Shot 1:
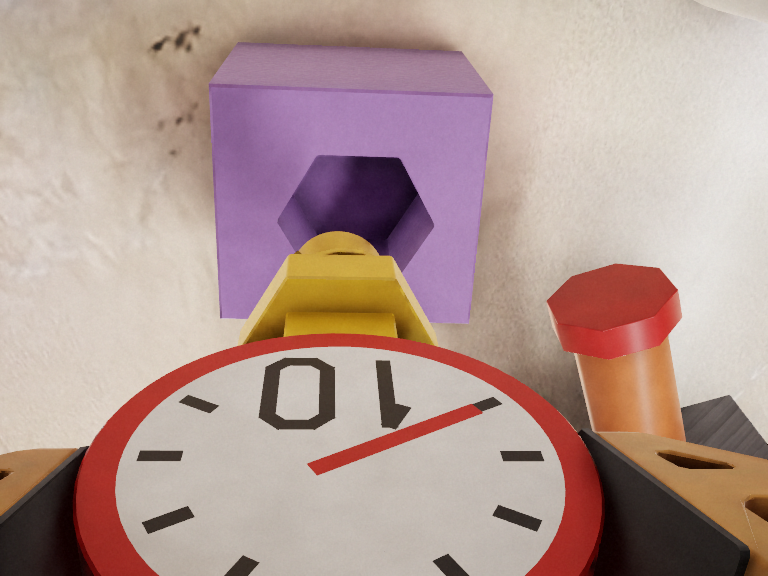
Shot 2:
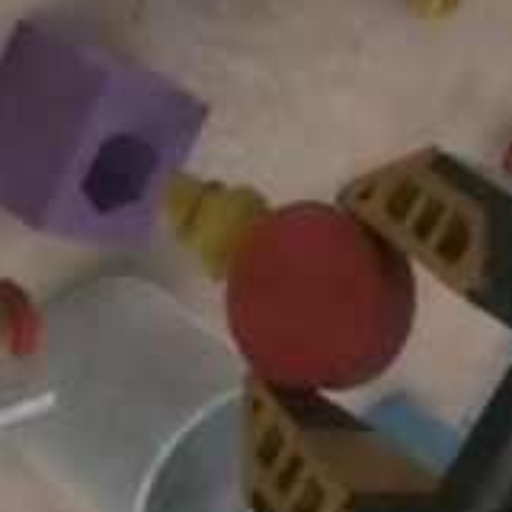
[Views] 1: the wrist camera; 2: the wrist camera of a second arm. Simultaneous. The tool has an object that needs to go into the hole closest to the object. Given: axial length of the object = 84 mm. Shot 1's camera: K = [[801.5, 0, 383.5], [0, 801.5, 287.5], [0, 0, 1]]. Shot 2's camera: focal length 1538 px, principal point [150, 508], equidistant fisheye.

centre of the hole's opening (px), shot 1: [356, 223]
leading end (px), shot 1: [337, 268]
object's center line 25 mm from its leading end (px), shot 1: [339, 344]
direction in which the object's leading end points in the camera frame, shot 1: [-0.06, -0.44, 0.90]
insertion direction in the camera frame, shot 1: [-0.04, -0.44, 0.90]
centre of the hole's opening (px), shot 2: [121, 170]
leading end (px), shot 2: [171, 190]
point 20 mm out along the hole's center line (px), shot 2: [166, 201]
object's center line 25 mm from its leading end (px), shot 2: [231, 232]
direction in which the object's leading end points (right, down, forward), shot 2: [-0.64, -0.57, 0.51]
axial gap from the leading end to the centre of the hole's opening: 19.9 mm
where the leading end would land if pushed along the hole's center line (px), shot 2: [125, 160]
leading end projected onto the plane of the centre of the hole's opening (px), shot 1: [338, 224]

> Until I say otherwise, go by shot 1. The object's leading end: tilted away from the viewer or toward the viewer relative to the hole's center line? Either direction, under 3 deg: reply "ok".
ok

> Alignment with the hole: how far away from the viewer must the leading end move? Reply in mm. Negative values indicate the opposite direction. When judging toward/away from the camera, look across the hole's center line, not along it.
-0.1

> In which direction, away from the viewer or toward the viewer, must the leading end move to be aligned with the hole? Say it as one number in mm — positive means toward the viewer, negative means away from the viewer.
0.1

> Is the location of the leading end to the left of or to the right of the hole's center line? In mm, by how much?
3.3 mm left

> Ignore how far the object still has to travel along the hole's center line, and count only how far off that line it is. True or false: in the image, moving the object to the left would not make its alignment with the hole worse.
False

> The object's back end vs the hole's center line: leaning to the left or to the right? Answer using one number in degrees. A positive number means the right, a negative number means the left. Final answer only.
1
